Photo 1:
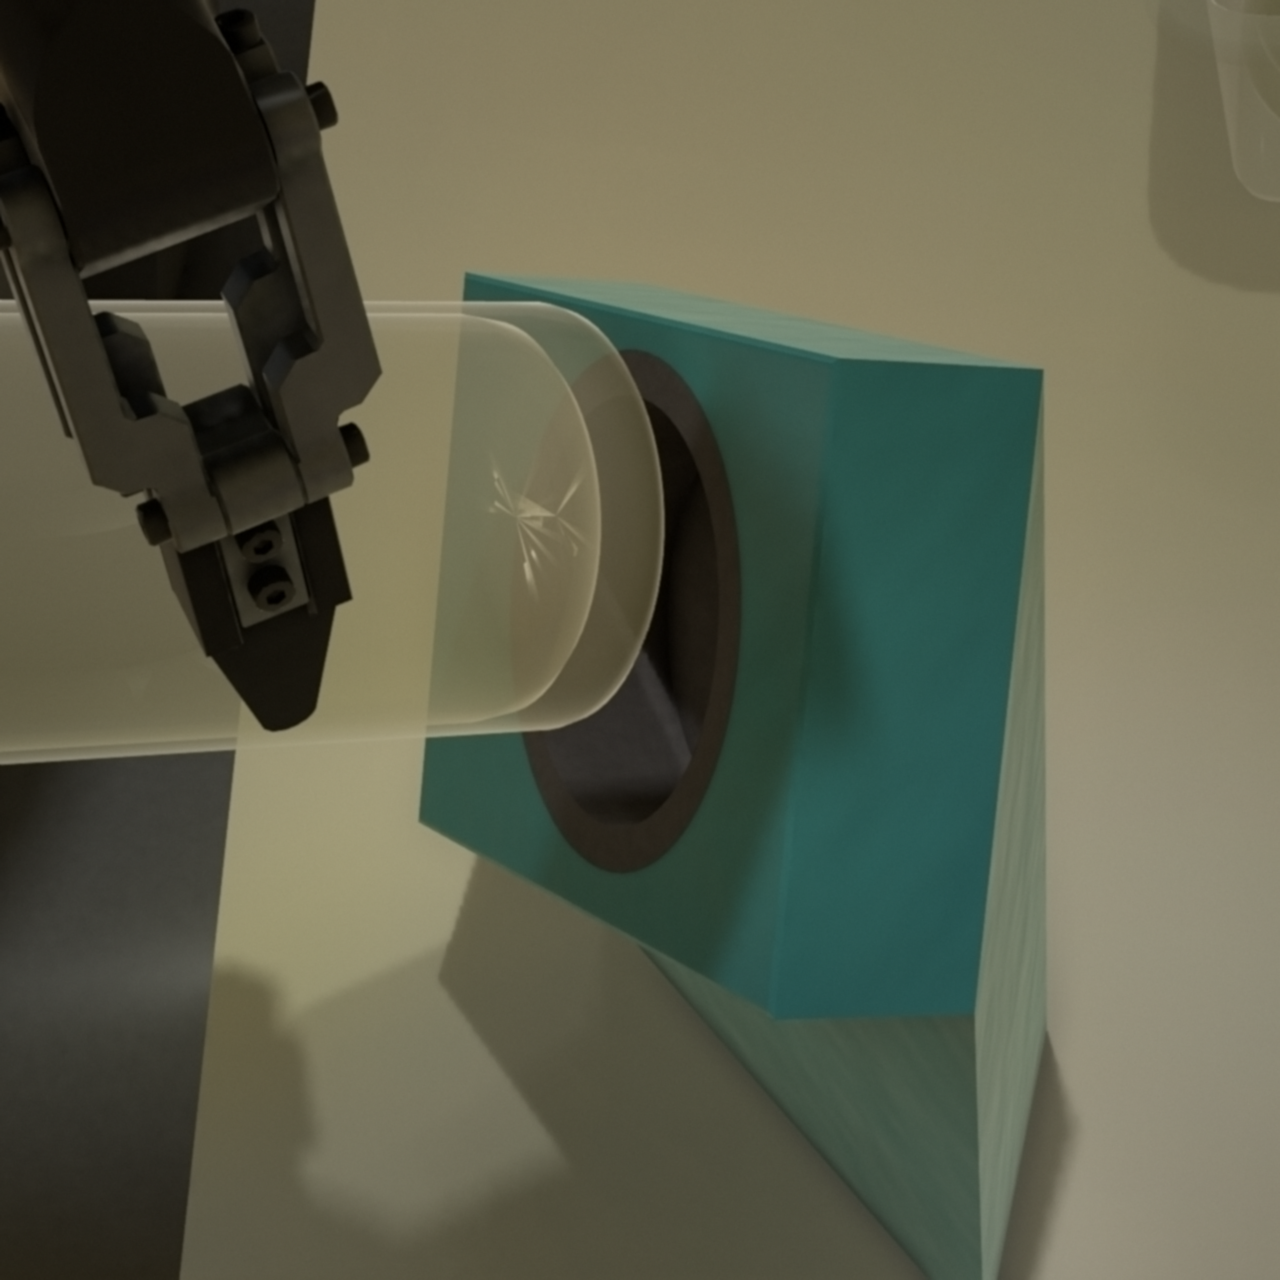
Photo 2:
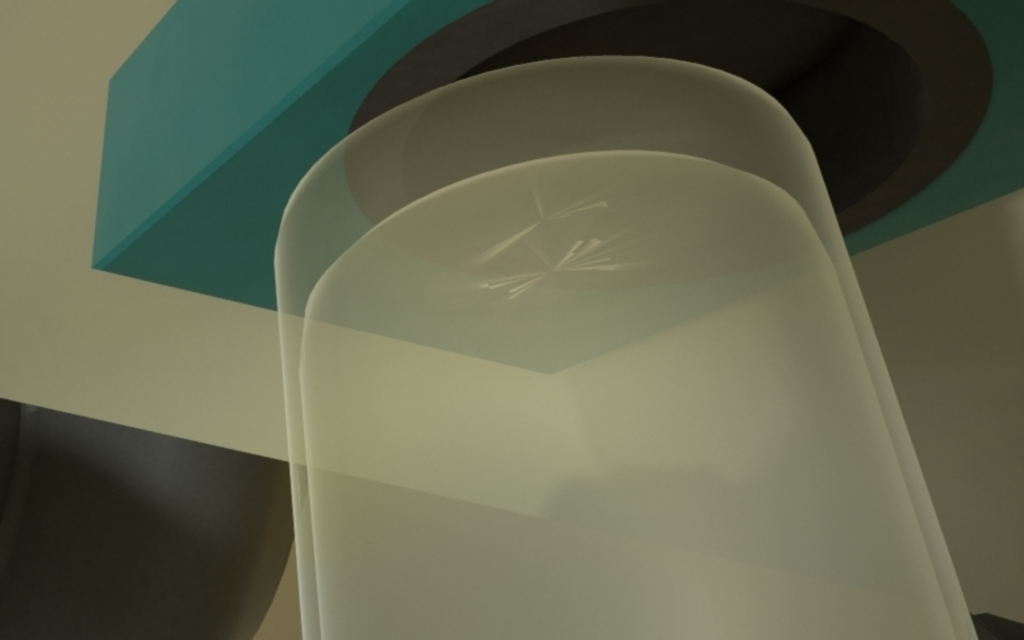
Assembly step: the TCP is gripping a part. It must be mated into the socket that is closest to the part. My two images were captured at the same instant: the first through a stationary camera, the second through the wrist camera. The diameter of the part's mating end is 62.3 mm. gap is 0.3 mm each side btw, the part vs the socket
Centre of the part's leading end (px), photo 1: [562, 515]
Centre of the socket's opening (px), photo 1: [619, 611]
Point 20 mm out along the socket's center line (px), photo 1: [494, 608]
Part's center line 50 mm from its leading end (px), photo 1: [255, 524]
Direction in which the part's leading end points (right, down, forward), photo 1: [0.85, -0.04, 0.53]
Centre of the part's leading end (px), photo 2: [541, 211]
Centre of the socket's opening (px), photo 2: [658, 166]
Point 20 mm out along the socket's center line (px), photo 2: [677, 317]
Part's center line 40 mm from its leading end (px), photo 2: [608, 545]
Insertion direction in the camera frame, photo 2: [-0.06, -0.93, 0.36]
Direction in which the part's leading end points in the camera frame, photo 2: [-0.16, -0.90, 0.41]
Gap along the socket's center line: 6.5 mm
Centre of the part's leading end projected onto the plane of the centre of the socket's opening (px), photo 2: [537, 163]
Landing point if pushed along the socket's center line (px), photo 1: [602, 516]
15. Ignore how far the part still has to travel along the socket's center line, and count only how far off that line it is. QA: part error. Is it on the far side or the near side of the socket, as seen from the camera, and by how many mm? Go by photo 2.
Near side, 4.3 mm
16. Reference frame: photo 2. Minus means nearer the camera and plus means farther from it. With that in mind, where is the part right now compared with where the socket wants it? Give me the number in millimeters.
-4.3 mm
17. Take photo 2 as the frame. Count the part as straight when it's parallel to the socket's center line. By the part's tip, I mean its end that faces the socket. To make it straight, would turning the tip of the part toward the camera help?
Yes
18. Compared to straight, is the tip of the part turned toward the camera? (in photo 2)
No
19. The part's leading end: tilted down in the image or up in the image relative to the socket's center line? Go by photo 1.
Up
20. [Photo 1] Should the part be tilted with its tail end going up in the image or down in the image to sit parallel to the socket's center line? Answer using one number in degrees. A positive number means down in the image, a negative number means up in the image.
-3.2
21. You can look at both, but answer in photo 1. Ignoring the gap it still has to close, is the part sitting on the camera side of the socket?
No
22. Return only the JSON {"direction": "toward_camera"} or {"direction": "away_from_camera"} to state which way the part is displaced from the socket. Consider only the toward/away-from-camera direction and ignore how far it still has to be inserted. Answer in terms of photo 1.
{"direction": "away_from_camera"}
